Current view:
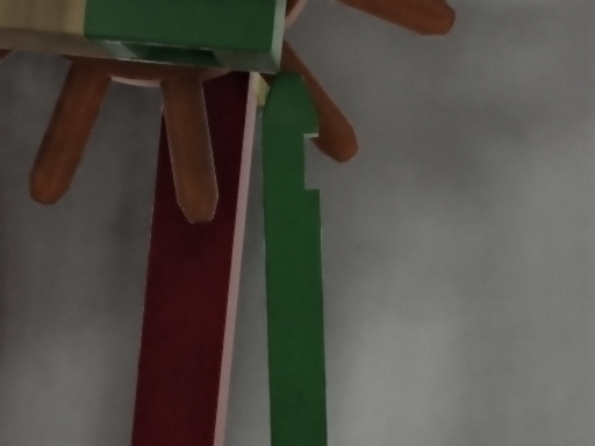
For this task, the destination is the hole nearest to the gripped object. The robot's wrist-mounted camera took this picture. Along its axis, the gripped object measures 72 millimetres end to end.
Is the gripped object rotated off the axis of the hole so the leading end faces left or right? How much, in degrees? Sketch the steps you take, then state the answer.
Leading end at (288, 72)
30 mm back along its center line: (298, 407)
If it were straight, that would be at (256, 405)
The difference has a component of 40.9 px right
At about 10.98 px/mm, that's 40.9 / 10.98 = 3.7 mm
Its rear end leans asin(3.7 / 30) = 7° that way, so its leading end points left
Answer: 7 degrees left
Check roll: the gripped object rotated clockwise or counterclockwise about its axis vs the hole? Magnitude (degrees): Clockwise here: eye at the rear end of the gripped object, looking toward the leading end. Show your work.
Across its leading end, its midline runs from (269, 73) to (306, 72)
Matched to the hole, that would run from (269, 73) to (306, 71)
So it's rolled about 1° clockwise
Answer: 1 degree clockwise
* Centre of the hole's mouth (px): (174, 54)
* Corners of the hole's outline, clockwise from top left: (130, 44), (205, 51), (215, 63), (147, 57)
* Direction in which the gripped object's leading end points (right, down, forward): [-0.03, -1.00, -0.04]
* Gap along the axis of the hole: 0.3 mm
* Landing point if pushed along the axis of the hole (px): (288, 69)
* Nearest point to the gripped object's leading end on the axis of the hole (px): (174, 57)
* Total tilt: 7 degrees
